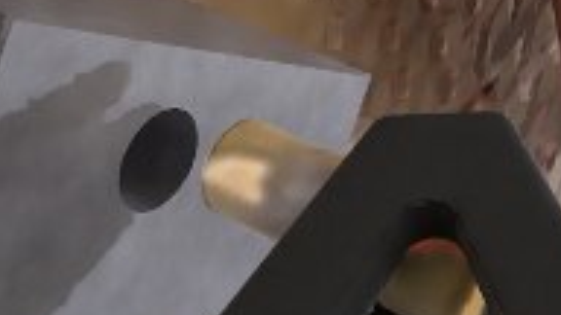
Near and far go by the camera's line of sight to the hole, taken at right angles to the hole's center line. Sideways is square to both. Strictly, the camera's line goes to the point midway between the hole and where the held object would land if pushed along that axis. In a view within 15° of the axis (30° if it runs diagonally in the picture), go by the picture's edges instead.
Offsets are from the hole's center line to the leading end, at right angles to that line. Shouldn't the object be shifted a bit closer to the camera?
No
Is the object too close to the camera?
Yes.
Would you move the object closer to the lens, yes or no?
No
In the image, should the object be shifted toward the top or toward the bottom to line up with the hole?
Toward the bottom
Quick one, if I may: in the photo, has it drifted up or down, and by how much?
Up, 3.3 mm
